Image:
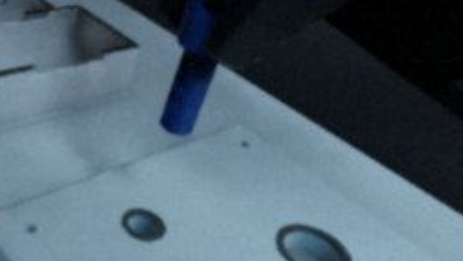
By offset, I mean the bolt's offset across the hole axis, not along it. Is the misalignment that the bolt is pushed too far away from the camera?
Yes
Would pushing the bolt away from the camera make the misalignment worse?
Yes
